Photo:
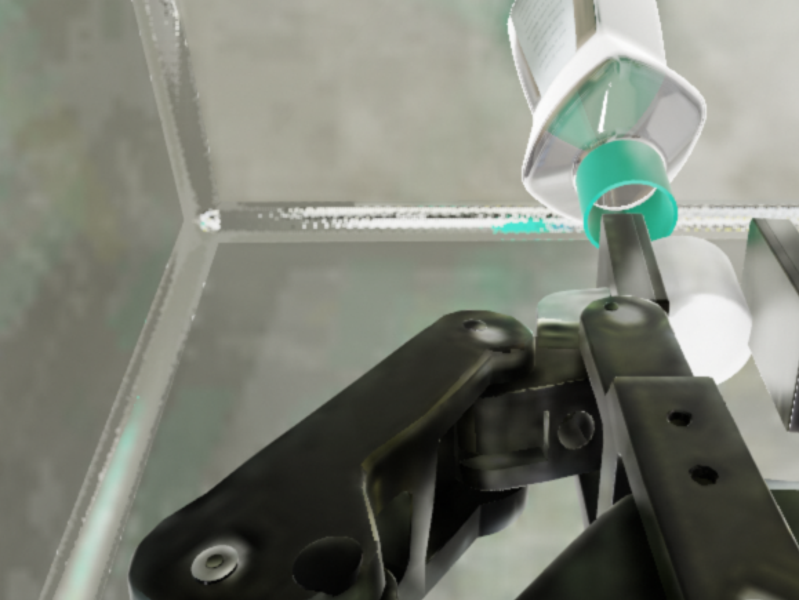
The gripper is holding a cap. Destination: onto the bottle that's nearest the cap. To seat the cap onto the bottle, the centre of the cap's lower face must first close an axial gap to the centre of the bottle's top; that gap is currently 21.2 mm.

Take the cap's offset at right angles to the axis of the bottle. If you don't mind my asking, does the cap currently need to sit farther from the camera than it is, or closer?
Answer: closer
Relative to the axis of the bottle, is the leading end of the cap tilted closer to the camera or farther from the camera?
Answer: Farther
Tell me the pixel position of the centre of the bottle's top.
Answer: (630, 219)
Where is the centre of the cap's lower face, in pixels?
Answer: (673, 285)
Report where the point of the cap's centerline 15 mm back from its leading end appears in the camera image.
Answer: (688, 334)
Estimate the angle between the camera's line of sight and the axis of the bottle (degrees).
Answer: 38 deg
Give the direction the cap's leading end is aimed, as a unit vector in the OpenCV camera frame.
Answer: [-0.03, -0.55, 0.83]
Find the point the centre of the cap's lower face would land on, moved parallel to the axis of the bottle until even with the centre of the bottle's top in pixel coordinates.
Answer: (654, 219)
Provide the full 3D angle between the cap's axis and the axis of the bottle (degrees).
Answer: 5 deg
